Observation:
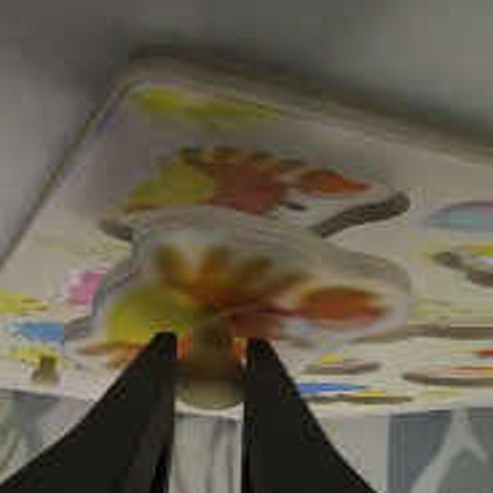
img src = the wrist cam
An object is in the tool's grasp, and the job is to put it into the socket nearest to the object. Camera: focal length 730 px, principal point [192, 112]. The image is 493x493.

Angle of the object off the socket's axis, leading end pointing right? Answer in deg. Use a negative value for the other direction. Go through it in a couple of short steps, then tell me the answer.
Leading end at [223, 311]
10 mm back along its center line: [219, 372]
If it were straight, that would be at [218, 376]
The difference has a component of 0.5 px right
At about 6.43 px/mm, that's 0.5 / 6.43 = 0.1 mm
Its tail end leans asin(0.1 / 10) = 1° that way, so its leading end points left
So: -1
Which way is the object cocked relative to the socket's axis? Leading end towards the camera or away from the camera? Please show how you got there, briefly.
If it were straight, the object would be seen about 78° from end-on
It's seen about 65° from end-on
Its tail end leans 78 - 65 = 13° towards the camera, so its leading end points away from the camera
So: away
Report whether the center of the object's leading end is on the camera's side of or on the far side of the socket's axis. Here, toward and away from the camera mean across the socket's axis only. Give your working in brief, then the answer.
Leading end at [223, 311], socket at [241, 218]
Gap along the axis ≈ 19.7 mm
Pushed straight in, it lands at [231, 198]
Its miss has a component of 18.5 px towards the camera
Scale that way ≈ 1.87 px/mm
Offset = 18.5 / 1.87 = 9.9 mm
So: camera's side
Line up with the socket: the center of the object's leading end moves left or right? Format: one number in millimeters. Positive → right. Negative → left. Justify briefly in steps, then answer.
Leading end at [223, 311], socket at [241, 218]
Gap along the axis ≈ 19.7 mm
Pushed straight in, it lands at [231, 198]
Its miss has a component of 11.4 px left
Scale that way ≈ 5.52 px/mm
Offset = 11.4 / 5.52 = 2.1 mm
So: 2.1
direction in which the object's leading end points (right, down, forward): [0.09, -0.76, 0.64]
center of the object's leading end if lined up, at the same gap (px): [234, 324]
